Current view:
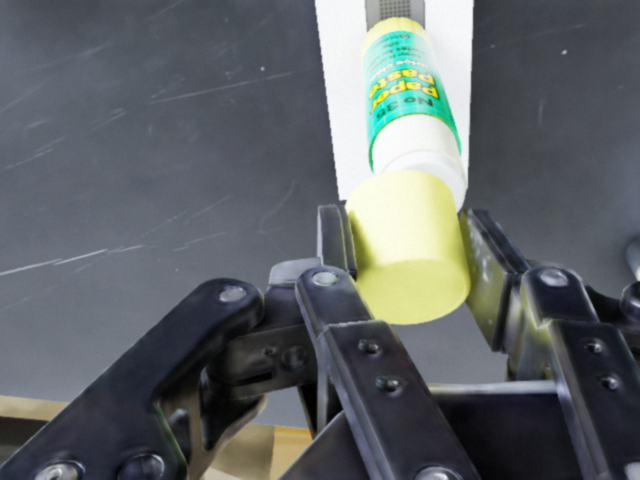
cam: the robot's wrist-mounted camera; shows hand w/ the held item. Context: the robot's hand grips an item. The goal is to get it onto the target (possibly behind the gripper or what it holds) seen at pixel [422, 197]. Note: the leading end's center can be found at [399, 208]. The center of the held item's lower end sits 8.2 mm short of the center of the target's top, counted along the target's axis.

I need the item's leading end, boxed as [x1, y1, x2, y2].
[344, 169, 453, 243]

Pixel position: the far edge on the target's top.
[427, 231]

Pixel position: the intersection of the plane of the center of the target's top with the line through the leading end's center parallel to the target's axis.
[396, 192]

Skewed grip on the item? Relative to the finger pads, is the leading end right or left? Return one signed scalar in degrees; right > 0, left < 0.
+1

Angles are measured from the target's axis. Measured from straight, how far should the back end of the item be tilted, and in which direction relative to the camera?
12°, toward the camera

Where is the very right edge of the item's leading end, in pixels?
[453, 199]

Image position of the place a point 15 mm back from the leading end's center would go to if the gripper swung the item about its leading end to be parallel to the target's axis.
[403, 242]

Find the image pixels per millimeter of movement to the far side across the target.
2.8

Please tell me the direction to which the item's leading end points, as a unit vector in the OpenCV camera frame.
[-0.02, -0.77, 0.64]

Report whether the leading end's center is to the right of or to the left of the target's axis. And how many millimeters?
Left, 7 mm

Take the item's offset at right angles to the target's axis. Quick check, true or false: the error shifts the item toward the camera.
True
